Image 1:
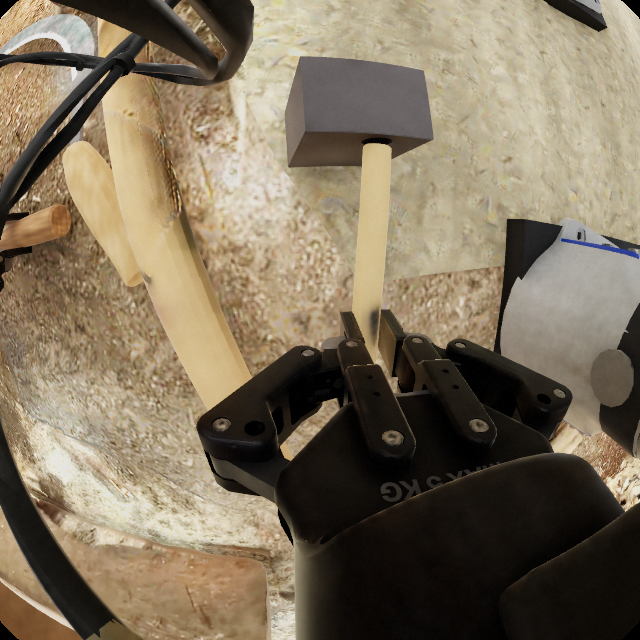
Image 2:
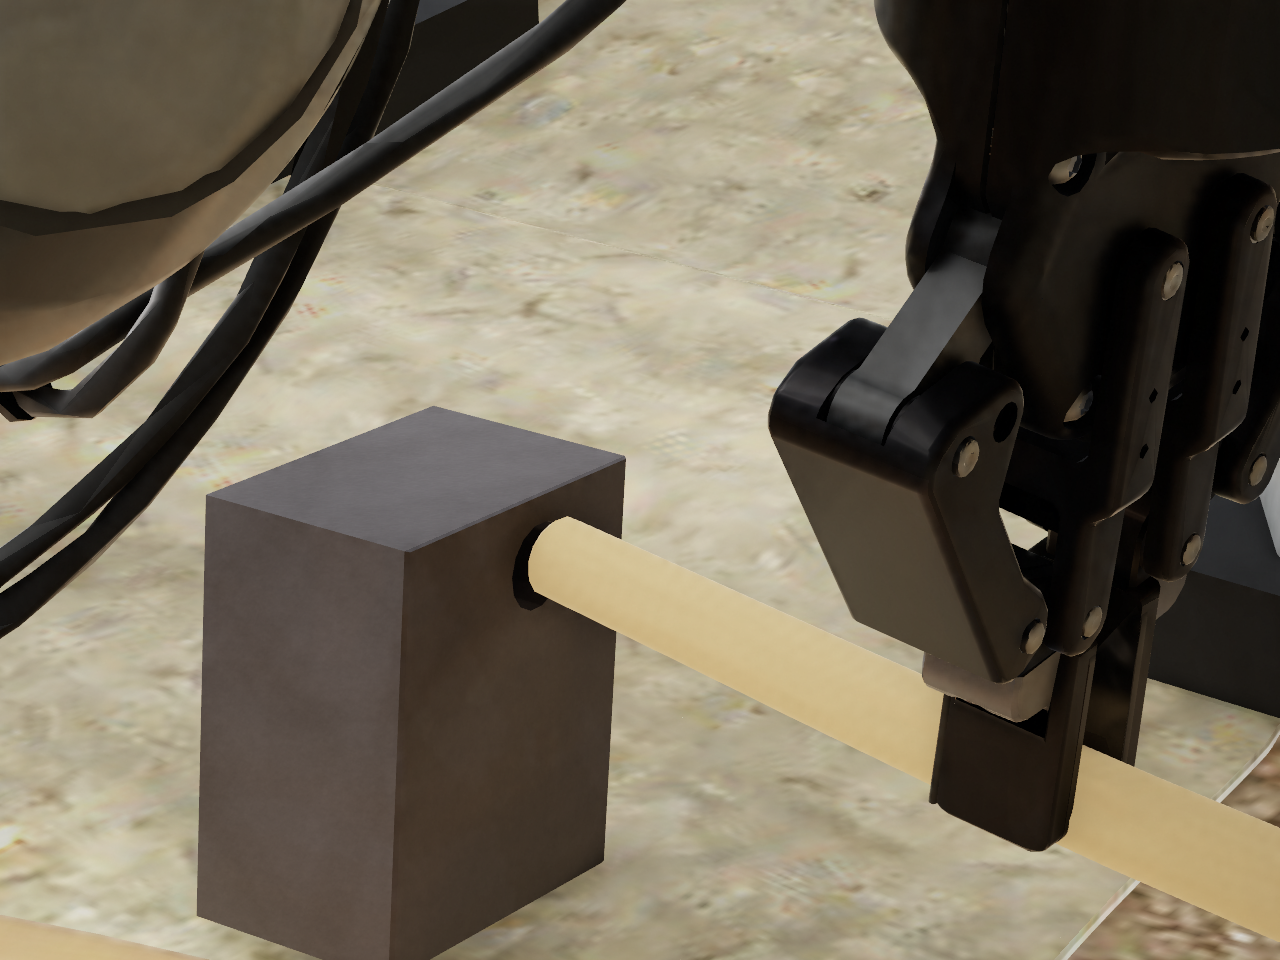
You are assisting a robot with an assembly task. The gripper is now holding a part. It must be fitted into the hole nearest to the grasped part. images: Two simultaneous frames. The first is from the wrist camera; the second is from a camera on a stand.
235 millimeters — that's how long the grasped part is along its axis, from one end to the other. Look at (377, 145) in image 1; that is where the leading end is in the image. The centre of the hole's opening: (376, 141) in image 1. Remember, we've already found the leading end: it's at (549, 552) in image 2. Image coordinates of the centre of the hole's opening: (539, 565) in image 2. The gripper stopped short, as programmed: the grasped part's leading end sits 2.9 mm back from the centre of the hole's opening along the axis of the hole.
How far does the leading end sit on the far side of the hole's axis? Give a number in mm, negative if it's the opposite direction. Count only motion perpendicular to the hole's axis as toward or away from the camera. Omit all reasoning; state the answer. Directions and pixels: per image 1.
-3.7
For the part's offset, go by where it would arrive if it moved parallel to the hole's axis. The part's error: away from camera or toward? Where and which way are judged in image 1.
Toward the camera.
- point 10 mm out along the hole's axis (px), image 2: (588, 579)
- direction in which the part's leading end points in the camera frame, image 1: [-0.01, -0.92, -0.39]
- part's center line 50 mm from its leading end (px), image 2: (794, 659)
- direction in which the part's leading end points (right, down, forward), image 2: [-0.80, -0.33, 0.50]
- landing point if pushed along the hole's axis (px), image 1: (376, 139)
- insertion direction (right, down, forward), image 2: [-0.83, -0.22, 0.51]
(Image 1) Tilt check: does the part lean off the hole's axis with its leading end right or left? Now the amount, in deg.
right, 5°
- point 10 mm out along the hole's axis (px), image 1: (378, 160)
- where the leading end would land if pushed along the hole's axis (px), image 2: (535, 548)
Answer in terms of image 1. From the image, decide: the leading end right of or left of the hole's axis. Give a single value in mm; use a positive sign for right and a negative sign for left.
-0.1
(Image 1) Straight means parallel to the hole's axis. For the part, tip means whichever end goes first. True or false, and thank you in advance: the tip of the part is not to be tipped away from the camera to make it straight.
False
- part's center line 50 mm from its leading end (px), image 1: (375, 243)
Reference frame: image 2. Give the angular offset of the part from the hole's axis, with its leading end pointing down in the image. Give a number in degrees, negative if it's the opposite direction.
-7
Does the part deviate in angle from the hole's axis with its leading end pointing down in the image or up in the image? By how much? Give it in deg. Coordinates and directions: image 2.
up, 7°
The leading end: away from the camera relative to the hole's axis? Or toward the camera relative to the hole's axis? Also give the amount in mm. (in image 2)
toward, 2.7 mm
